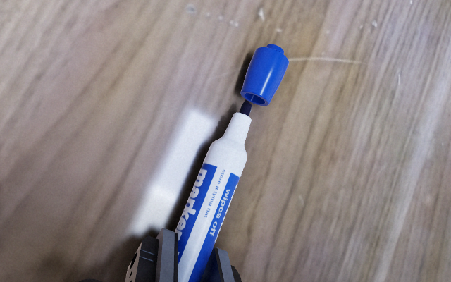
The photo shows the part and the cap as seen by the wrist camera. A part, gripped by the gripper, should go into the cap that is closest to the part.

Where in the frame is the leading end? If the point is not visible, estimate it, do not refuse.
[247, 99]
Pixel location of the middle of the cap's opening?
[254, 98]
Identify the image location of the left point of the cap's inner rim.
[244, 94]
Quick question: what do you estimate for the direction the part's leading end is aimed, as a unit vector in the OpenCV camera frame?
[0.37, -0.91, 0.20]
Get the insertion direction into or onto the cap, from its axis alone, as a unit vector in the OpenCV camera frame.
[0.38, -0.91, 0.18]
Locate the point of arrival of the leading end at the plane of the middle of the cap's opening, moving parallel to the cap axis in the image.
[250, 94]
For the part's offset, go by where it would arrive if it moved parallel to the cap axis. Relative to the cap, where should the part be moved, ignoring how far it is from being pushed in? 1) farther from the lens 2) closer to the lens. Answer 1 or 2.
1
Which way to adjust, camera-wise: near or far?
Far.
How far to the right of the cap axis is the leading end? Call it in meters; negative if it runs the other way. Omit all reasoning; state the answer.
-0.003
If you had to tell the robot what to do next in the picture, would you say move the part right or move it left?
I'd say move it right.
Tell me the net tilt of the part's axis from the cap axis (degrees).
1.5
